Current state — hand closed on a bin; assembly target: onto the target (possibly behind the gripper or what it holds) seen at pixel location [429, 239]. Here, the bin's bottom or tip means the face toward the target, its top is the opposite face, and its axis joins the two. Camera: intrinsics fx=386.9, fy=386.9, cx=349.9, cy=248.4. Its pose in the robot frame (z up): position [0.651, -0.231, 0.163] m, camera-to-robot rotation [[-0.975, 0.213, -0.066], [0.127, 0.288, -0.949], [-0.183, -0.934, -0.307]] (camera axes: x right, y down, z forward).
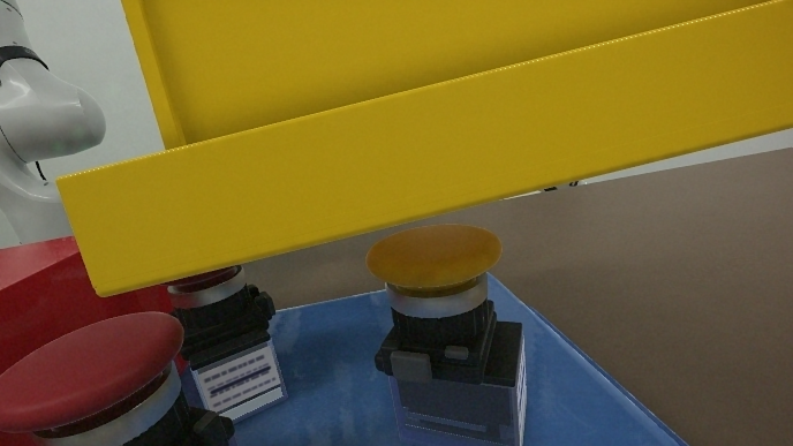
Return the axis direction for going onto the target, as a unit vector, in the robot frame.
[0.00, 0.00, -1.00]
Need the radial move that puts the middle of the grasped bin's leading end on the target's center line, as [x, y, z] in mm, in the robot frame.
[2.9, 0.3, 0.0]
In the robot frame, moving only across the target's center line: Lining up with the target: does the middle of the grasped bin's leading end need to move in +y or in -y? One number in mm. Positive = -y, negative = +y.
-0.3
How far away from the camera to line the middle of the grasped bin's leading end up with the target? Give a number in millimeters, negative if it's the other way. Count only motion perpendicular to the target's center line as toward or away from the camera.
-1.1
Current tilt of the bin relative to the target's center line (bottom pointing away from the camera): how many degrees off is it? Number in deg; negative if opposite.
-8
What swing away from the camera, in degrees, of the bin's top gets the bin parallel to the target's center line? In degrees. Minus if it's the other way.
-8
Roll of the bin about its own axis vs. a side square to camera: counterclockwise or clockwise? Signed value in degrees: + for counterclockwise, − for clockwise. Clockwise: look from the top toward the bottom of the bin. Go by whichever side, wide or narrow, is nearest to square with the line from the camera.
14
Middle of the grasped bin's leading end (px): (432, 186)
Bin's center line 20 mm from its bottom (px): (417, 116)
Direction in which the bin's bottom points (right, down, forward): [0.24, 0.96, 0.15]
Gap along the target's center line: 15.4 mm
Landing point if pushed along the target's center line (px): (438, 237)
